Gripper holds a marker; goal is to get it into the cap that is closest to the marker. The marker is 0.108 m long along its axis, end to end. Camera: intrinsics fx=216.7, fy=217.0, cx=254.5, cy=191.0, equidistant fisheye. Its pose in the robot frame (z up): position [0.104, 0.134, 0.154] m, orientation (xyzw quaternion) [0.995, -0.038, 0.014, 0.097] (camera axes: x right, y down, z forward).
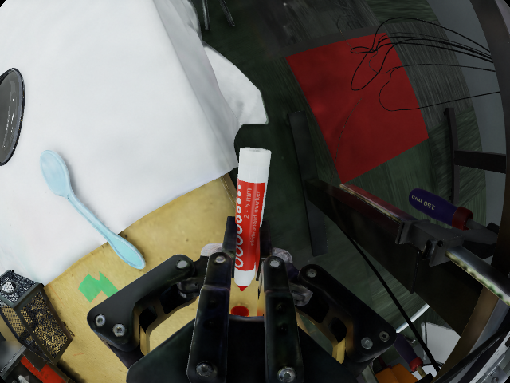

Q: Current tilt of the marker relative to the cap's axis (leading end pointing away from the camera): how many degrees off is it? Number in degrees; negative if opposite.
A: +7.5

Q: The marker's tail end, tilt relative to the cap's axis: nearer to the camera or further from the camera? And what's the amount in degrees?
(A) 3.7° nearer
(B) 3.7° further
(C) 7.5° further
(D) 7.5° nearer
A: D

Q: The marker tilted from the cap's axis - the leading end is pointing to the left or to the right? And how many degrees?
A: 0.8° left

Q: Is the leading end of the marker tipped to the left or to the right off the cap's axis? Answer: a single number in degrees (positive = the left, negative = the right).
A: +0.8

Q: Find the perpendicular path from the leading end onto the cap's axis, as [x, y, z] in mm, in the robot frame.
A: [-0.2, 0.0, -4.0]

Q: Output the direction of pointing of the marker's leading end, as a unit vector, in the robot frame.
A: [-0.17, -0.98, -0.13]

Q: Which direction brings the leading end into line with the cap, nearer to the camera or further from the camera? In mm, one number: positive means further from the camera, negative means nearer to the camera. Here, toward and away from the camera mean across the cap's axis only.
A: +4

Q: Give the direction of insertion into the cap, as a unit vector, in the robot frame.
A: [-0.16, -0.99, 0.00]

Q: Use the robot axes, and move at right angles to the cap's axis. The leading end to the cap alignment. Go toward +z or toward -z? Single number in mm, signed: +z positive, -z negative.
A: -4
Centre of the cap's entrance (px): (240, 311)
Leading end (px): (242, 290)
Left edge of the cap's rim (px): (232, 310)
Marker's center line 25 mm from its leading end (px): (244, 265)
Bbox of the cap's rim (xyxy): [232, 306, 247, 316]
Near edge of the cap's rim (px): (239, 316)
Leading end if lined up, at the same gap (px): (241, 287)
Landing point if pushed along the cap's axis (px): (240, 314)
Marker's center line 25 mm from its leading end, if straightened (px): (244, 263)
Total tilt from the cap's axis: 7.5°
